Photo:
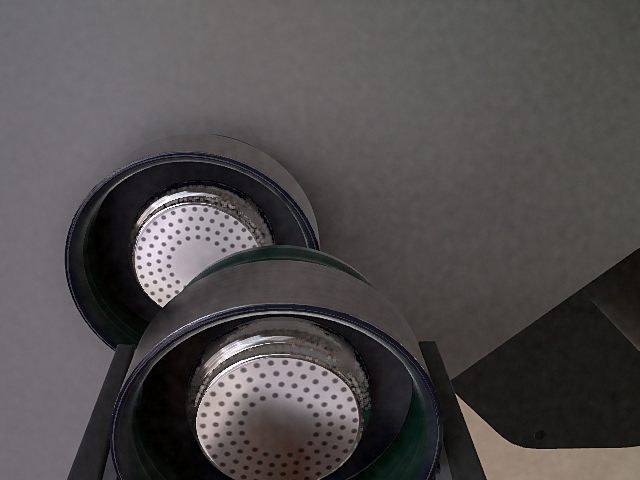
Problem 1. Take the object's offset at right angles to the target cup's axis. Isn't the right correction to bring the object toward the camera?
Yes

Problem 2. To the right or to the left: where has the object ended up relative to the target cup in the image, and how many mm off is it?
To the right, 24.7 mm

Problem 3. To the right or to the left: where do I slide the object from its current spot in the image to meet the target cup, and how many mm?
To the left, 24.7 mm

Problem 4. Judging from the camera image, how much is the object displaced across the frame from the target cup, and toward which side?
24.7 mm toward the right
